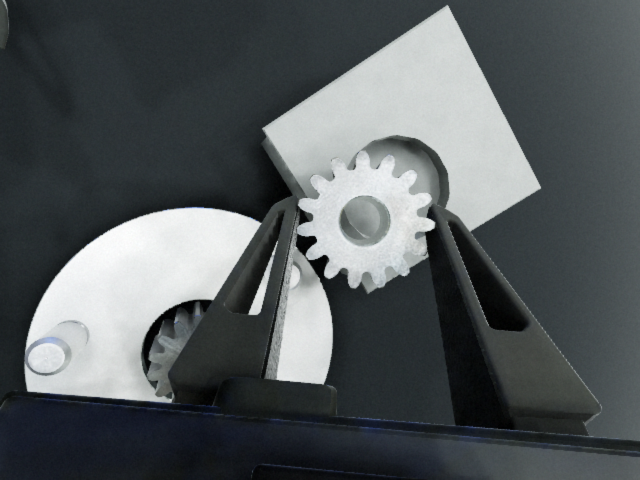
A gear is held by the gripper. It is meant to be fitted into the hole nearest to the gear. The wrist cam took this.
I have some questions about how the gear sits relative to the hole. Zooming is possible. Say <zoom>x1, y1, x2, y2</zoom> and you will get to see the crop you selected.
<zoom>180, 30, 510, 360</zoom>
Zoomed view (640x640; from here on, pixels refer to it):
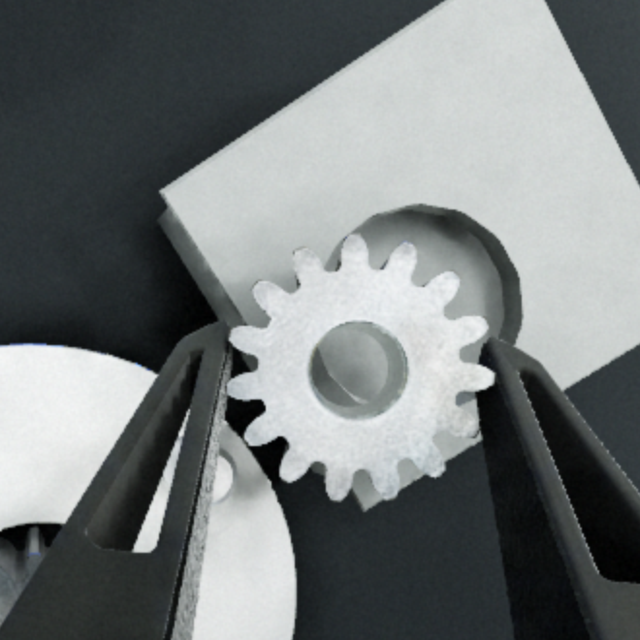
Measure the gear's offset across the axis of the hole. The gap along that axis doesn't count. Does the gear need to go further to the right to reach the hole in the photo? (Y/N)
Y
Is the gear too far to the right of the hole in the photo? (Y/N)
N
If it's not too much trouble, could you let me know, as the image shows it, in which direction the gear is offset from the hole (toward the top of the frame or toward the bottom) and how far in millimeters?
Toward the bottom of the frame, 9.7 mm
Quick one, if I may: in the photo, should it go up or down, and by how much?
Up, 9.7 mm
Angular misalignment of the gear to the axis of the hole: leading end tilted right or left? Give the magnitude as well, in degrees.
5 degrees right
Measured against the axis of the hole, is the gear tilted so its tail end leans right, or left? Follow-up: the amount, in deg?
5 degrees left
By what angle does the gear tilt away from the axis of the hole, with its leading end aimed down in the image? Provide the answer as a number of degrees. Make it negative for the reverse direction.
6
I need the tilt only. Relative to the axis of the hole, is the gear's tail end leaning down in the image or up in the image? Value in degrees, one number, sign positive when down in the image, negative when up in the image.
-6
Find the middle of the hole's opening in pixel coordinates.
(417, 313)
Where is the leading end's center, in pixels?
(349, 368)
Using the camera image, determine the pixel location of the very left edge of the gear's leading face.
(239, 368)
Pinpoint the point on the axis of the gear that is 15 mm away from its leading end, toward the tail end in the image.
(354, 369)
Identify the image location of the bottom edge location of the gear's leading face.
(347, 477)
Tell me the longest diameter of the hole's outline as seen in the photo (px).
216
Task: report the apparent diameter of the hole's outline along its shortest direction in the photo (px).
206
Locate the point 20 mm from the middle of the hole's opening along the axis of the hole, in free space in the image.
(443, 318)
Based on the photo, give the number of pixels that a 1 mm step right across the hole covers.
4.6
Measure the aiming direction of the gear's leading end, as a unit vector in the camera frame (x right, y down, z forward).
[0.06, -0.07, 1.00]
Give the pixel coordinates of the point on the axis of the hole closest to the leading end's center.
(438, 317)
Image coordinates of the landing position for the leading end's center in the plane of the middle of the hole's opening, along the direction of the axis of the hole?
(338, 359)
